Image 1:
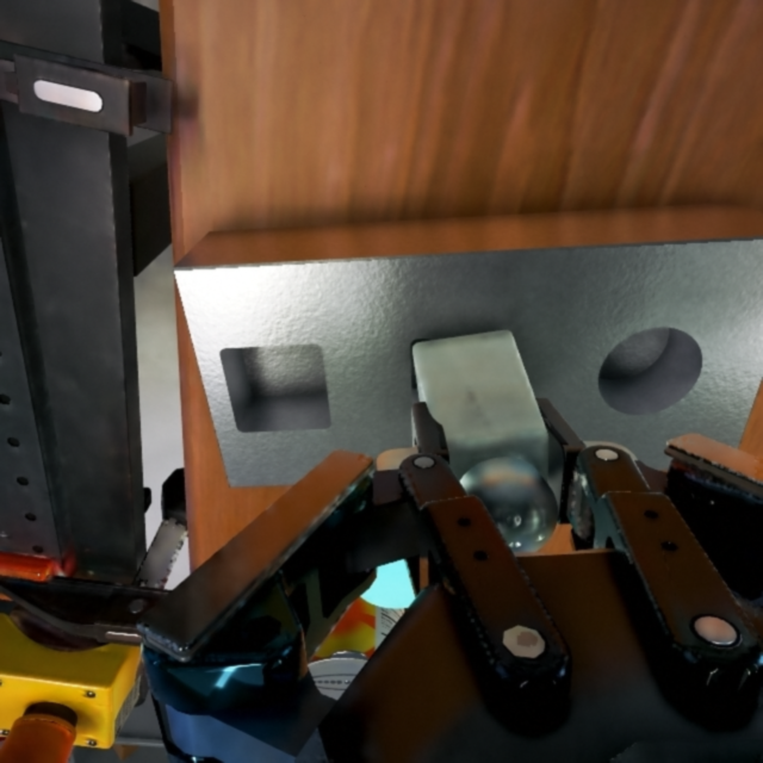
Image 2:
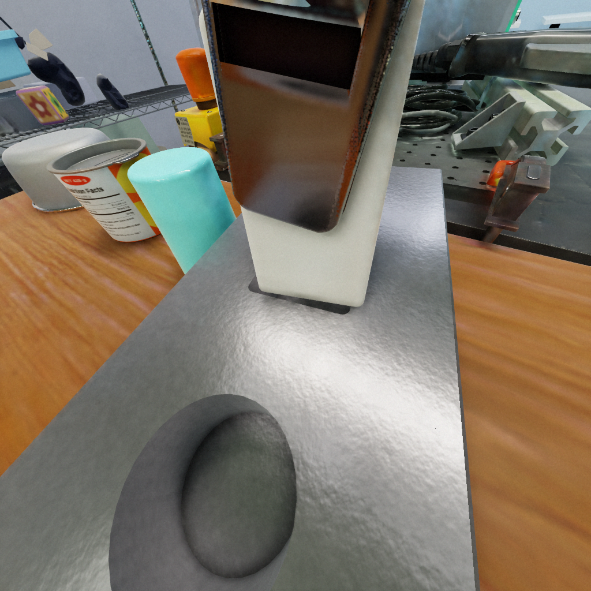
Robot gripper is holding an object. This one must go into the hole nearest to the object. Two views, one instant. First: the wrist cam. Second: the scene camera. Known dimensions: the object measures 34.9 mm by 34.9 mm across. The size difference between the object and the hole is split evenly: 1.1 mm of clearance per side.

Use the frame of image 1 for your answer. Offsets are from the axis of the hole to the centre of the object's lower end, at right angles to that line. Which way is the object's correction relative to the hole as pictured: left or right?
Left

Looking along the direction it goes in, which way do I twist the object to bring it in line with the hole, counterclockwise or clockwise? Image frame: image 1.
Twist it 5° clockwise.

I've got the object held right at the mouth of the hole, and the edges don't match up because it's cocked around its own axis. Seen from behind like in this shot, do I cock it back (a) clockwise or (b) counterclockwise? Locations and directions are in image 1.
a

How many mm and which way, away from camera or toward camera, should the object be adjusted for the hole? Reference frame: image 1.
3.0 mm away from the camera.

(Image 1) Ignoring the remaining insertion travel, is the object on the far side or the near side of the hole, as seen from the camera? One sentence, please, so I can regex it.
It is on the near side.
